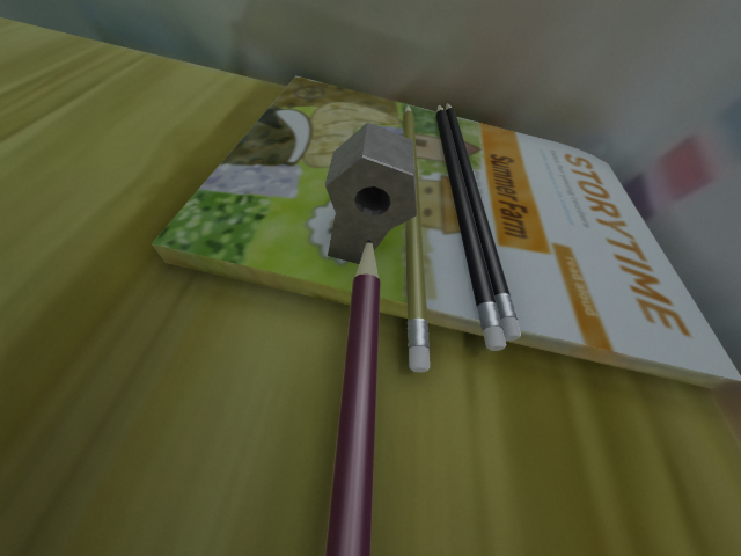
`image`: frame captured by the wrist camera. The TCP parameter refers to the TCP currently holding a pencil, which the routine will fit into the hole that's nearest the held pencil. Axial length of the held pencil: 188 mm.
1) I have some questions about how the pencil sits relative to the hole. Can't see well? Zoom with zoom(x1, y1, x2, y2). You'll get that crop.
zoom(270, 140, 480, 350)
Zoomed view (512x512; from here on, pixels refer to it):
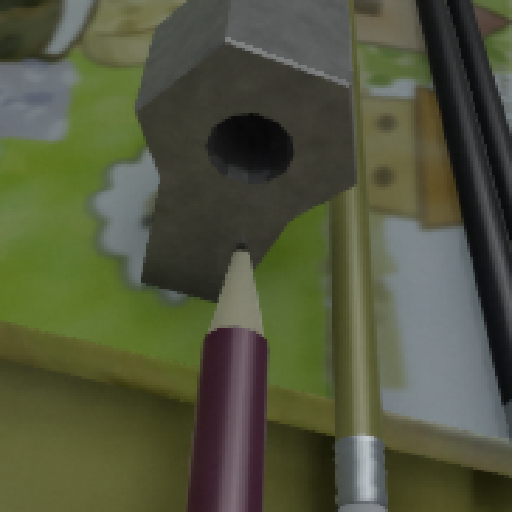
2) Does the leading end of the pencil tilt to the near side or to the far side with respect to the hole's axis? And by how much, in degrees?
Near side, 1 degree
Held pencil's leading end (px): [243, 231]
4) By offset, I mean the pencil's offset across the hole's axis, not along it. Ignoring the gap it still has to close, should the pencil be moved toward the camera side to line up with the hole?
Yes
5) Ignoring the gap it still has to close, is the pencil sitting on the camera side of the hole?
No
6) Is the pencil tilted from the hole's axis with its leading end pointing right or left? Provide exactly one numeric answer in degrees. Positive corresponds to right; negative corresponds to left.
-1
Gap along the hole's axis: 10.8 mm
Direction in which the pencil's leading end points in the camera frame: [0.05, -0.83, 0.56]
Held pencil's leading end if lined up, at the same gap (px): [244, 209]
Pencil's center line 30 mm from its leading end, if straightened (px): [221, 452]
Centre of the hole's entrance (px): [250, 150]
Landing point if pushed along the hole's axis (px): [249, 172]
